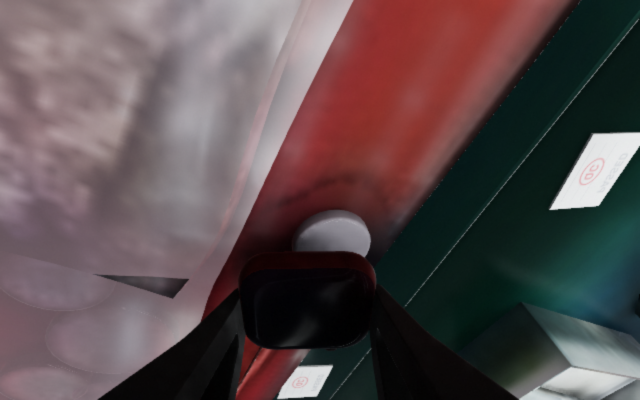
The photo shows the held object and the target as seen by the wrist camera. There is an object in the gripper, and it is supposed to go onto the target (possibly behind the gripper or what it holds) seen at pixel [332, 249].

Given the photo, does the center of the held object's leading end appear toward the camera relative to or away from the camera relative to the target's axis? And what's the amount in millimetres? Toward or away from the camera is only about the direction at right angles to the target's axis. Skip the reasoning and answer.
3.0 mm away
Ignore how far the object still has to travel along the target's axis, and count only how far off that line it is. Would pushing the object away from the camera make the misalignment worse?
Yes
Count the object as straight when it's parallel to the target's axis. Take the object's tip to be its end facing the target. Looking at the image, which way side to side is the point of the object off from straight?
Right
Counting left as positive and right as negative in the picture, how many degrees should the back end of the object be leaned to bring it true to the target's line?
-7°
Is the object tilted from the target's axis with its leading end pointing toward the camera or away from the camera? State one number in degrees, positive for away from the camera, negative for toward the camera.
6
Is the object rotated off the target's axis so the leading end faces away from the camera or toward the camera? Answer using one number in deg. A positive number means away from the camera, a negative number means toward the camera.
6
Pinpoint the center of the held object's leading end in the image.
(307, 288)
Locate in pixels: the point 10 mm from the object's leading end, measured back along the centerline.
(307, 311)
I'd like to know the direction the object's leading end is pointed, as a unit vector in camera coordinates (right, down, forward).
[-0.04, -0.52, 0.86]
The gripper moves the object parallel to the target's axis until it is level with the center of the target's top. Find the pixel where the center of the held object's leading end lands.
(302, 262)
